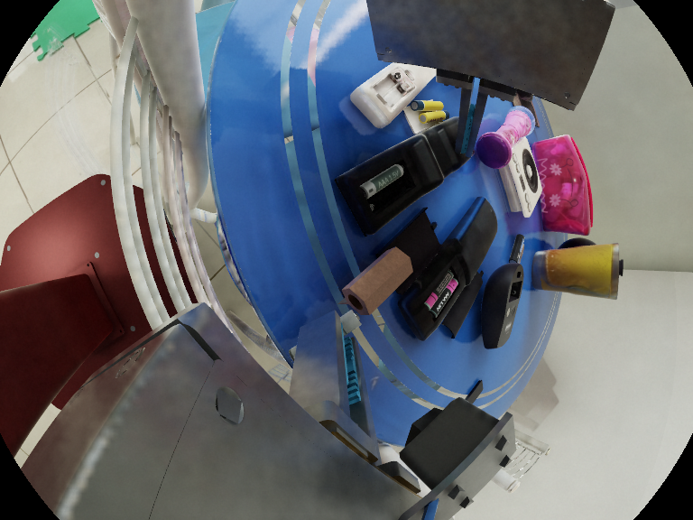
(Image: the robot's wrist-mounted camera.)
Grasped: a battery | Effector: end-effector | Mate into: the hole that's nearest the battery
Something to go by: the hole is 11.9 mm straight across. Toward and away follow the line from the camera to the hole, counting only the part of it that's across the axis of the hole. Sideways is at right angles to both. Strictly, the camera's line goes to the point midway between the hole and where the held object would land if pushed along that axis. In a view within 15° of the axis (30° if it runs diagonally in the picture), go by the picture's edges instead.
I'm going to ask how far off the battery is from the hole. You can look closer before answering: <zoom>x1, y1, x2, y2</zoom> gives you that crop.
<zoom>300, 260, 400, 360</zoom>
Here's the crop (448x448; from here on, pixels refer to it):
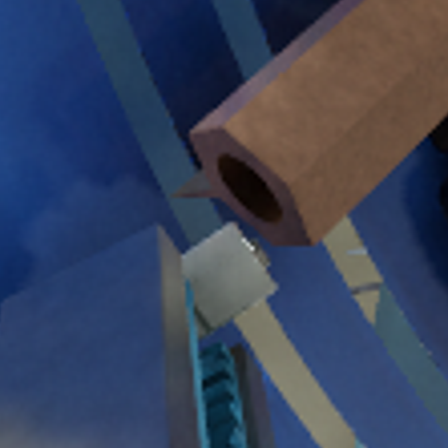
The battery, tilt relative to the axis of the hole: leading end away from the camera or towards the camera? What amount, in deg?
towards, 19°
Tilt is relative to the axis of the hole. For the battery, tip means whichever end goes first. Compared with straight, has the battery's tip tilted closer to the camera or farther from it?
Closer to the camera.
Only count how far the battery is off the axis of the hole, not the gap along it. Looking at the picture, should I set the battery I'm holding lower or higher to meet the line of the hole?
higher
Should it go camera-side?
No.
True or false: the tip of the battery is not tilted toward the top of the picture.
True
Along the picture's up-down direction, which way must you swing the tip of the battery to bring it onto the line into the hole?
Upward
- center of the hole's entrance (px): (249, 189)
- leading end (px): (262, 250)
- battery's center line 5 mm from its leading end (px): (229, 272)
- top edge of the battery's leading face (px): (240, 216)
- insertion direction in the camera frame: [0.70, -0.57, 0.43]
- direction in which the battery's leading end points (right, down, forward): [0.83, -0.55, 0.09]
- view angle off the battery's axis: 89°
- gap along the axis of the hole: 6 mm
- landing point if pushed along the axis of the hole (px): (294, 220)
